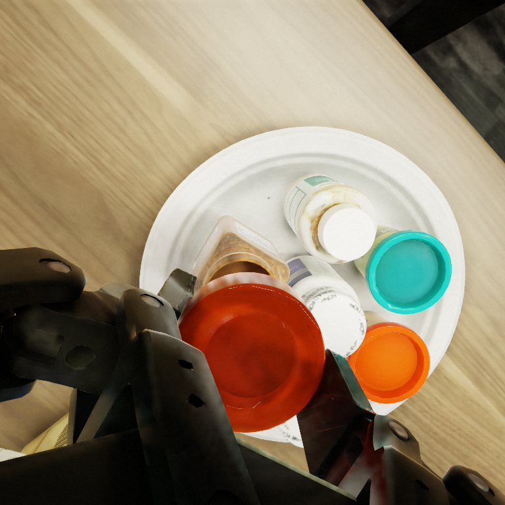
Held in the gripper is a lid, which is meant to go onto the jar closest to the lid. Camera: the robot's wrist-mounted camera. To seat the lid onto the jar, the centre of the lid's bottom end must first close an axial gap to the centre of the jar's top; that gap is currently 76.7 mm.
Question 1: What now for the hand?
Swing the lid's tail end 3° away from the camera, pivoting on its leading end. Shift the lid 0.9 mm right and 8.5 mm away from the camera. Then push it straight on.
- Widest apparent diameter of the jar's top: 78 px
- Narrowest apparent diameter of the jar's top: 74 px
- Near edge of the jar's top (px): (236, 258)
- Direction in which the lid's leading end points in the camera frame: [-0.06, -0.14, 0.99]
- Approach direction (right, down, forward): [-0.07, -0.20, 0.98]
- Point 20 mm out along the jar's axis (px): (243, 309)
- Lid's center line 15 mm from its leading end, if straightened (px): (248, 363)
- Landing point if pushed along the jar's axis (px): (237, 279)
